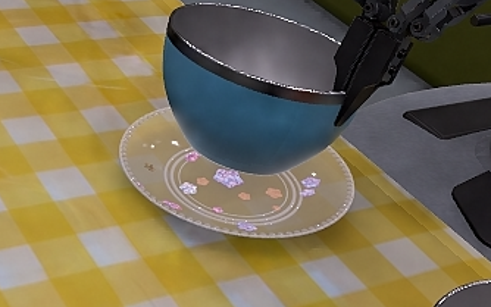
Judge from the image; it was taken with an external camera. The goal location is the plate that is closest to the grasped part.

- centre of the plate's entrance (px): (237, 162)
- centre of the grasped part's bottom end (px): (237, 146)
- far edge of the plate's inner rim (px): (249, 110)
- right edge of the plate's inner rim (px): (349, 188)
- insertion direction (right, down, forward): [-0.17, 0.88, 0.45]
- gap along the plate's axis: 7.4 mm

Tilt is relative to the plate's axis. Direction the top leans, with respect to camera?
Away from the camera.

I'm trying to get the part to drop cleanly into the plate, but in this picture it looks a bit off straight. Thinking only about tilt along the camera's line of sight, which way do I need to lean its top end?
Toward the camera

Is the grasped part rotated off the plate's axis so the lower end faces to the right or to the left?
left

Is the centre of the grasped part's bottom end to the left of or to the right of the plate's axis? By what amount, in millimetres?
1.9 mm left

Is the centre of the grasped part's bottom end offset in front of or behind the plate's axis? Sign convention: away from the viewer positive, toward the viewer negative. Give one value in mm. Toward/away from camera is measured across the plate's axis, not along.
6.3
